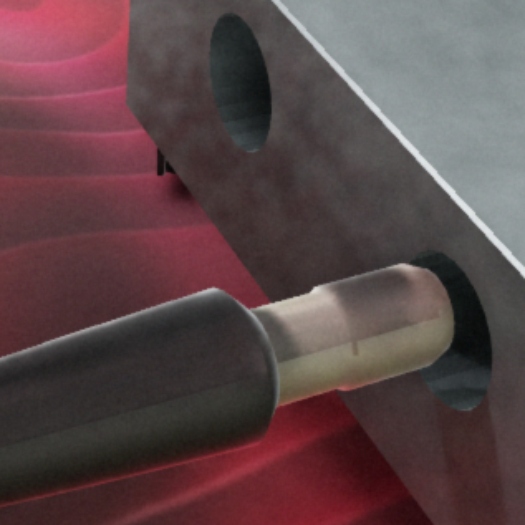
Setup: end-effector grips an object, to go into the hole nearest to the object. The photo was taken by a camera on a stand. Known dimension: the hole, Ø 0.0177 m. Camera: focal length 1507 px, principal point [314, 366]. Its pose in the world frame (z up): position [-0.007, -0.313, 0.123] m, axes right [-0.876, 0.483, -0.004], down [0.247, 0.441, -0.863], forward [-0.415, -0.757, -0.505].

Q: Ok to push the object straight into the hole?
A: No. Move the object 2.5 mm toward the bottom of the picture and 1.5 mm to the far side. Then push it straight in.
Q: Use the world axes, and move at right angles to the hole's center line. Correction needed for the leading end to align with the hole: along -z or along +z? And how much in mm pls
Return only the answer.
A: 2.9 mm -z
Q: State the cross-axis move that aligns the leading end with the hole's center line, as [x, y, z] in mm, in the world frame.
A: [0.0, 0.1, -2.9]
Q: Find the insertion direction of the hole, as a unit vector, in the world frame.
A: [-1.00, 0.00, 0.00]
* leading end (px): [430, 310]
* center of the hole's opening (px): [444, 330]
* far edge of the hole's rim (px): [406, 340]
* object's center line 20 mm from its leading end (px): [262, 357]
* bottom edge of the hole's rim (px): [467, 410]
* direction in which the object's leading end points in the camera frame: [0.88, -0.25, 0.41]
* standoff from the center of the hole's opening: 1.9 mm
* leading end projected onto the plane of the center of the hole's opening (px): [445, 306]
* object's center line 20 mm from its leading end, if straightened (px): [262, 356]
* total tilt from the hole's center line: 0.2°
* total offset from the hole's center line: 2.9 mm
